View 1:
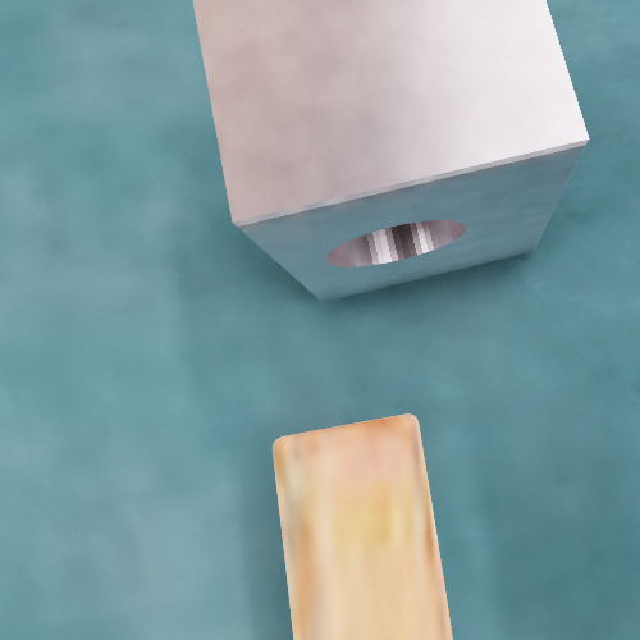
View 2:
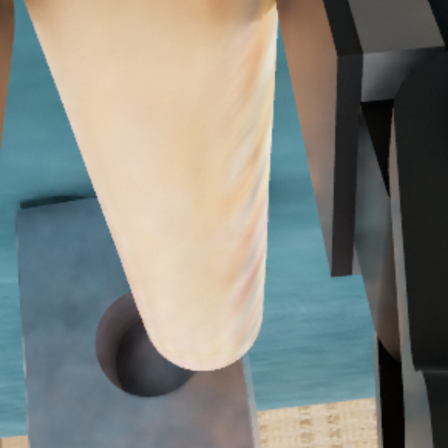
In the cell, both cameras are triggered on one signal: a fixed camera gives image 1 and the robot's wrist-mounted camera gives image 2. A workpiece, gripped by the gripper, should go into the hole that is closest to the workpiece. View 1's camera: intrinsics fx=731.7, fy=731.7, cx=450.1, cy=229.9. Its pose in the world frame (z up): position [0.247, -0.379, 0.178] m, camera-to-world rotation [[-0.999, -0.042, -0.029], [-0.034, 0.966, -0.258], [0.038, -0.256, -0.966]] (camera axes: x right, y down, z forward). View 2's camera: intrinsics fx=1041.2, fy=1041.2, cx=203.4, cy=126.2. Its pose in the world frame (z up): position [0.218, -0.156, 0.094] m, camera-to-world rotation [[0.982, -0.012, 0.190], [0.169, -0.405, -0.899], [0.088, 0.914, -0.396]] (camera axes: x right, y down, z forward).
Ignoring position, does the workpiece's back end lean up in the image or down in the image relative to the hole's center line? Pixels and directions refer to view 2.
up
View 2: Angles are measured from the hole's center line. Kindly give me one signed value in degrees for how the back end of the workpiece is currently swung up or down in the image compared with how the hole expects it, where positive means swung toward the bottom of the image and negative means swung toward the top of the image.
-2°
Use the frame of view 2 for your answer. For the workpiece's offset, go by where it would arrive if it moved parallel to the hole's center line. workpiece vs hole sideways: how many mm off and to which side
16.5 mm, right
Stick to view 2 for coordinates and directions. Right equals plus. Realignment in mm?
-16.5 mm
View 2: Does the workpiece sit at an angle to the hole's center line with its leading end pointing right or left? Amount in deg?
left, 4 degrees
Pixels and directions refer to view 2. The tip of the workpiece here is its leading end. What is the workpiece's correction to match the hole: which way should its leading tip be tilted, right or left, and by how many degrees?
Right, 4 degrees
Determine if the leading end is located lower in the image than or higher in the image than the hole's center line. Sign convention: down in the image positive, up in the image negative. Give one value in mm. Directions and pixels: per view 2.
0.5
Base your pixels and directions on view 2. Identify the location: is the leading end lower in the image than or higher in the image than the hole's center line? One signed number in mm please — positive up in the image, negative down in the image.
-0.5
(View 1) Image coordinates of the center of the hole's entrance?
x=396, y=245
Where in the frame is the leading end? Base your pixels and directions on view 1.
x=345, y=425
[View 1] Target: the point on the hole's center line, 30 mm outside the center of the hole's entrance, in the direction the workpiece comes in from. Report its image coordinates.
x=432, y=398
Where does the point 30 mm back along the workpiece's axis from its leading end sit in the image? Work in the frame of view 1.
x=370, y=604
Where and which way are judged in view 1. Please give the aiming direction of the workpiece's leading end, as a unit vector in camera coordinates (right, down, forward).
[-0.17, -0.96, 0.23]
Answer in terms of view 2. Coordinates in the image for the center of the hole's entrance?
x=150, y=339
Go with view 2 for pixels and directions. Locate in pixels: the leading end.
x=203, y=312
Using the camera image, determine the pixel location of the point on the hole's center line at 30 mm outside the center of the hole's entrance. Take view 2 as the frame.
x=130, y=313
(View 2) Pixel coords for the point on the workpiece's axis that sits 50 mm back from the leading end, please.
x=191, y=241
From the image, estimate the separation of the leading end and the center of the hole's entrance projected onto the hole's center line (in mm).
30.8 mm
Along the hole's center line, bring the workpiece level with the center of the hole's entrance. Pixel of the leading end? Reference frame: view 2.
x=216, y=340
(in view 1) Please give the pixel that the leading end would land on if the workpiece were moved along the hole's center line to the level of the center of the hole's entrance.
x=311, y=262
